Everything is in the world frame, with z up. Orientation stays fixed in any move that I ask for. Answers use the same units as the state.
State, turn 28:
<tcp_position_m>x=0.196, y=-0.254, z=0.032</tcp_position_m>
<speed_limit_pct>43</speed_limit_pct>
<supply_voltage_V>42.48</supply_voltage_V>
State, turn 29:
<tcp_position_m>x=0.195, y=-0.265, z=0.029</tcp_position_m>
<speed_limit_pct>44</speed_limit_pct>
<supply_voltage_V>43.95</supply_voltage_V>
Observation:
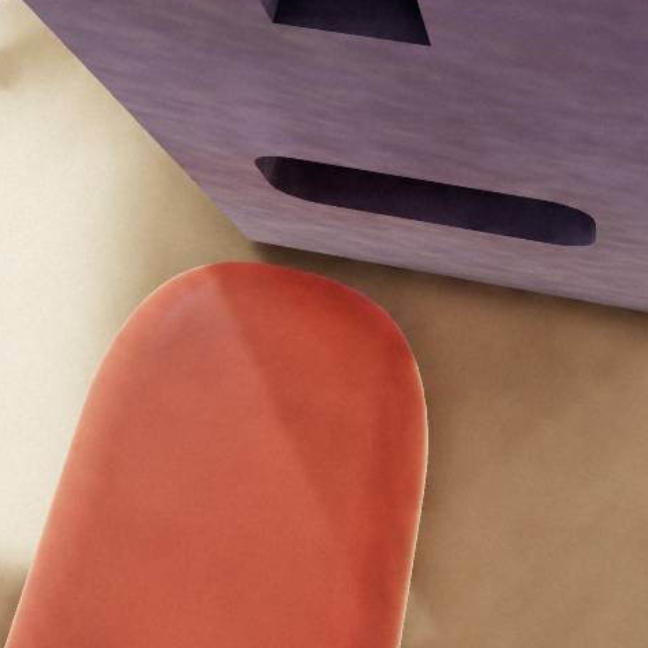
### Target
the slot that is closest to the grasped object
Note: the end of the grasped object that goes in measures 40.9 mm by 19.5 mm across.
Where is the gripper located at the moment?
x=0.195, y=-0.265, z=0.029
